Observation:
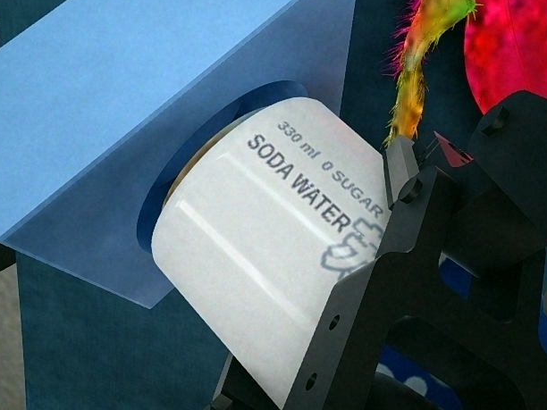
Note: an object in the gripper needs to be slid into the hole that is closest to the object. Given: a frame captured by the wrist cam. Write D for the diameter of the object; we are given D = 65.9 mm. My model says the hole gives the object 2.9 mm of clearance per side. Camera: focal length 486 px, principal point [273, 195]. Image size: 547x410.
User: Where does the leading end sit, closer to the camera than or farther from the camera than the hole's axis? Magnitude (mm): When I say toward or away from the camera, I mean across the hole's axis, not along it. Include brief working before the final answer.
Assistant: Leading end at [228, 172], hole at [230, 173]
Gap along the axis ≈ 3.8 mm
Pushed straight in, it lands at [220, 164]
Its miss has a component of 13.9 px closer to the camera
Scale that way ≈ 1.27 px/mm
Offset = 13.9 / 1.27 = 10.9 mm
Final answer: closer, 10.9 mm

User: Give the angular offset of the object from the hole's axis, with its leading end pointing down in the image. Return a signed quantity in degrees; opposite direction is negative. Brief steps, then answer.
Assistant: Leading end at [228, 172]
50 mm back along its center line: [351, 295]
If it were straight, that would be at [352, 293]
The difference has a component of 2.5 px down in the image
At about 3.74 px/mm, that's 2.5 / 3.74 = 0.7 mm
Its back end leans asin(0.7 / 50) = 1° that way, so its leading end points up in the image
Final answer: -1

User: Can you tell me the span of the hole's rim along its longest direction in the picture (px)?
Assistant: 228 px

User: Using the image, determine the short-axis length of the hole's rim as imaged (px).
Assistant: 88 px

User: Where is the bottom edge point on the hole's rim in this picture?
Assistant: [151, 253]

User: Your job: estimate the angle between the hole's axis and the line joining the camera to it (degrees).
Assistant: 68°
